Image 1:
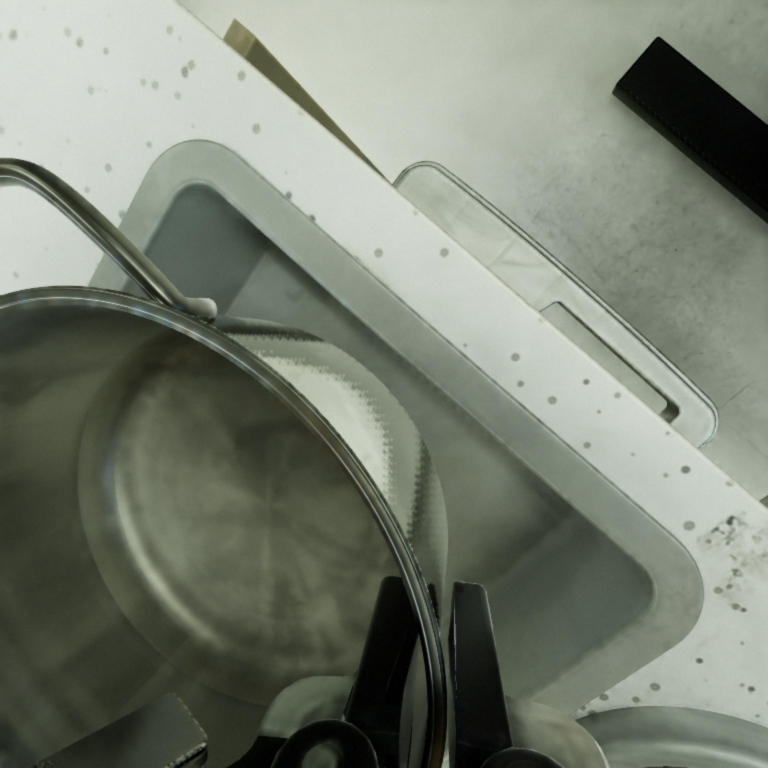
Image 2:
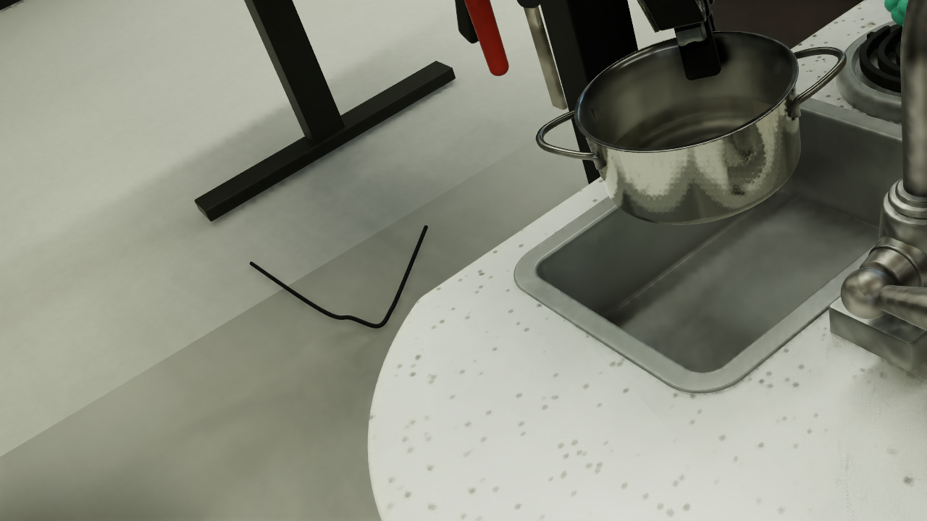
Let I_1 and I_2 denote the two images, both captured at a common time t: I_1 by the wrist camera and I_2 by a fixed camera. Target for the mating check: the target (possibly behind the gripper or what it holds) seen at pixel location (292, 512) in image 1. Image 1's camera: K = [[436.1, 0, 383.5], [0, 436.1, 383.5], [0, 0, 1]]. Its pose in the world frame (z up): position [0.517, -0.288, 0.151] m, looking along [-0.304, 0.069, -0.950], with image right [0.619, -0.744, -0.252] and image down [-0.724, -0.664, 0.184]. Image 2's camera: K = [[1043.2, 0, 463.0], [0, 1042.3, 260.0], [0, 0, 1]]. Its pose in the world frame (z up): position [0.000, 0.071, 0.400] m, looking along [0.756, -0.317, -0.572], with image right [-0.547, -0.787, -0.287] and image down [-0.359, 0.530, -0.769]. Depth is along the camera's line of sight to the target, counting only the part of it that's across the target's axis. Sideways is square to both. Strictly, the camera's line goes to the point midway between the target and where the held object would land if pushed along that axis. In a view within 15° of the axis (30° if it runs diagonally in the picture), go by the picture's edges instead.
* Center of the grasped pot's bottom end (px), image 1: (268, 502)
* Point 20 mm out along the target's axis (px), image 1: (267, 537)
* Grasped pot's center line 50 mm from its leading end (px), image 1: (148, 599)
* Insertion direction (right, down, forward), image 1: [0.25, -0.18, 0.95]
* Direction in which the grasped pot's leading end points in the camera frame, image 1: [0.26, -0.16, 0.95]
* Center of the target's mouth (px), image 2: (742, 219)
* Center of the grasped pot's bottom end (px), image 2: (702, 172)
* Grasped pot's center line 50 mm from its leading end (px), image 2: (687, 103)
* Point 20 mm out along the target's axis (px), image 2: (738, 193)
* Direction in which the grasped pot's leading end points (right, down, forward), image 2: [0.31, 0.76, 0.57]
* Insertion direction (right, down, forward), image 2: [0.29, 0.77, 0.57]
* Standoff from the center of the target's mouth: 32 mm
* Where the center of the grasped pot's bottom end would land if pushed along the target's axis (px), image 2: (710, 213)
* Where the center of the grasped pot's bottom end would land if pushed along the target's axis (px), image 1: (308, 466)

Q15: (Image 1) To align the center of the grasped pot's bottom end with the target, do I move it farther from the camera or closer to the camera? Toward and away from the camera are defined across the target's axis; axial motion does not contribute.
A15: Farther

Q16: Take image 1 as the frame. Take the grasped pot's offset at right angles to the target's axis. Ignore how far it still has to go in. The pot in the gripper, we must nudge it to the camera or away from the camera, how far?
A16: Away from the camera, 20 mm.

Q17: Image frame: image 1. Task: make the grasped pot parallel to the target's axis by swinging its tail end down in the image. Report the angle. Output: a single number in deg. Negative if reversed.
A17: 1

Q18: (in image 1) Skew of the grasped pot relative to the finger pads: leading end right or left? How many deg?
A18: Right, 7°
